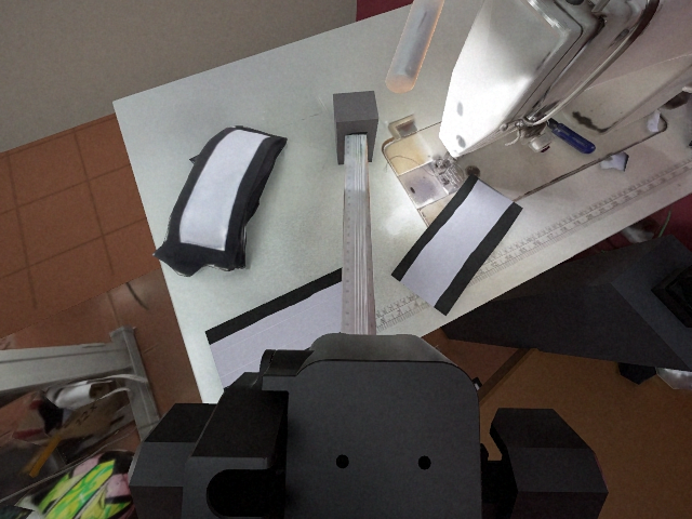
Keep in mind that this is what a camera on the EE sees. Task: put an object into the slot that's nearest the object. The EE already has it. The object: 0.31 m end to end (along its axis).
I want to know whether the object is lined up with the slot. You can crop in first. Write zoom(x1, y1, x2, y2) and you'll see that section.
zoom(310, 120, 420, 230)
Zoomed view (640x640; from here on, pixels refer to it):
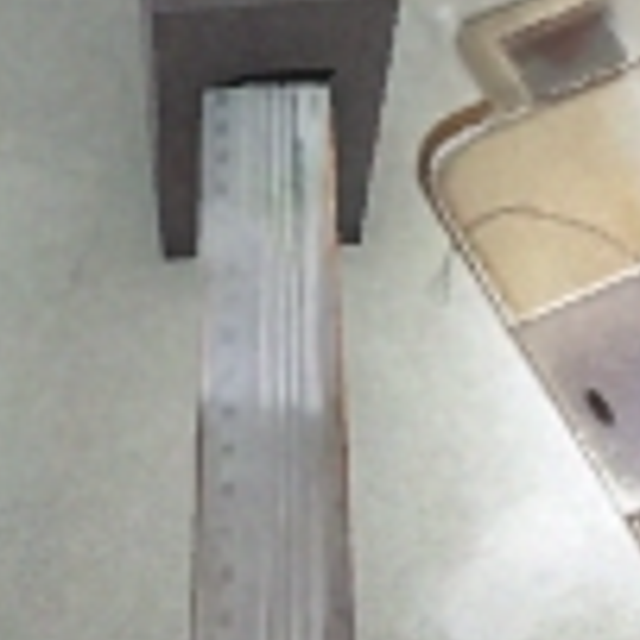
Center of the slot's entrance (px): (265, 79)
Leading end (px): (265, 88)
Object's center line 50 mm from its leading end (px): (268, 237)
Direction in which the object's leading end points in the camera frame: [0.01, -0.88, 0.47]
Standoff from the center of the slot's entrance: 2 mm
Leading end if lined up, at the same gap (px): (266, 88)
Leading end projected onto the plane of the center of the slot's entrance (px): (264, 80)
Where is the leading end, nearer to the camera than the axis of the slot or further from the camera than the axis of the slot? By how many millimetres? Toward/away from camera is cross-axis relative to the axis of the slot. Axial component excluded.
0 mm
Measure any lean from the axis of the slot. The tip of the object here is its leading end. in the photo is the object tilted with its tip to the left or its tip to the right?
right
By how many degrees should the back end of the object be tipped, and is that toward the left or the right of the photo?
5°, toward the right.
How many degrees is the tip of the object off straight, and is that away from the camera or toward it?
14°, away from the camera
